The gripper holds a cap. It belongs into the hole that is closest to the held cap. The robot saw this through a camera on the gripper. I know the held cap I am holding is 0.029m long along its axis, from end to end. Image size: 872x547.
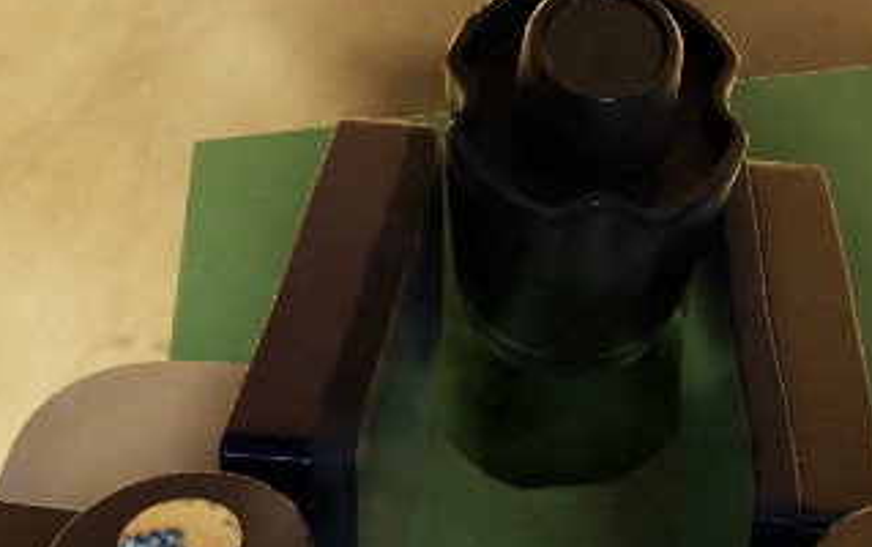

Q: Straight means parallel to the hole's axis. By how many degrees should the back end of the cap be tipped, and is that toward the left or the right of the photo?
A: 12.2°, toward the left.

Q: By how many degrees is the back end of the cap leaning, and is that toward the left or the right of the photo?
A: 12.2°, toward the right.

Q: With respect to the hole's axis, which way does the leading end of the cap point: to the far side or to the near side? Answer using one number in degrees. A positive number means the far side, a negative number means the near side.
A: +4.5

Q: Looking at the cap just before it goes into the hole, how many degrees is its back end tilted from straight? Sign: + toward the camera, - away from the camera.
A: +4.5°

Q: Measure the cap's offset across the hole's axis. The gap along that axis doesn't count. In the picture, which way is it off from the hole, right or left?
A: right

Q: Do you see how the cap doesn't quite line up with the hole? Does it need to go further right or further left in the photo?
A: It needs to go further left.

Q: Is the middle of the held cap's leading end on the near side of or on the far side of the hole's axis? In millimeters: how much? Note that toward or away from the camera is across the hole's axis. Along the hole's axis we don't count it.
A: 0.7 mm to the near side

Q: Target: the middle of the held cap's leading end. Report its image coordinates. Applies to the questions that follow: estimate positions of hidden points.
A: (564, 282)

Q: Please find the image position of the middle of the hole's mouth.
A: (562, 368)

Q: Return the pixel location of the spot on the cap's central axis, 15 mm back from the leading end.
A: (582, 168)

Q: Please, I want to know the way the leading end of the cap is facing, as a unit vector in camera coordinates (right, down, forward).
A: [-0.03, 0.52, 0.85]

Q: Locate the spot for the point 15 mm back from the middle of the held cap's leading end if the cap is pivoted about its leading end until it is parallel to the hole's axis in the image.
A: (529, 166)

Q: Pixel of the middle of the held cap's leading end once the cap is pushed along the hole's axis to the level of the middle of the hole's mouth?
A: (589, 368)

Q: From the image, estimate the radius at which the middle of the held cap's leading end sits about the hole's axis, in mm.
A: 2.2
